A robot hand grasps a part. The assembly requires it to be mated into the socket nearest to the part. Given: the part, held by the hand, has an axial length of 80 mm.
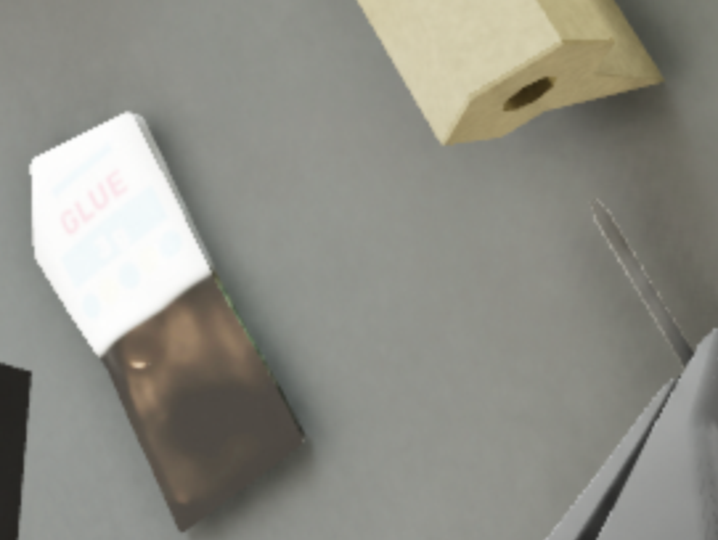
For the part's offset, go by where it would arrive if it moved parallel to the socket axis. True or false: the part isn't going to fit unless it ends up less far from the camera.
True
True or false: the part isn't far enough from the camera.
False
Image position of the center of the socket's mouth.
(529, 93)
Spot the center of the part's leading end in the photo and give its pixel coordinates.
(591, 198)
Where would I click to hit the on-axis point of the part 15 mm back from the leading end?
(649, 294)
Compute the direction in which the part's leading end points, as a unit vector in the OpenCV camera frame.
[-0.51, -0.83, 0.23]
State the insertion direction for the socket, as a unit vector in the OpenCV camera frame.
[-0.51, -0.83, 0.22]
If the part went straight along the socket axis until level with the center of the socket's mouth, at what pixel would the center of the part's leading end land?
(537, 110)
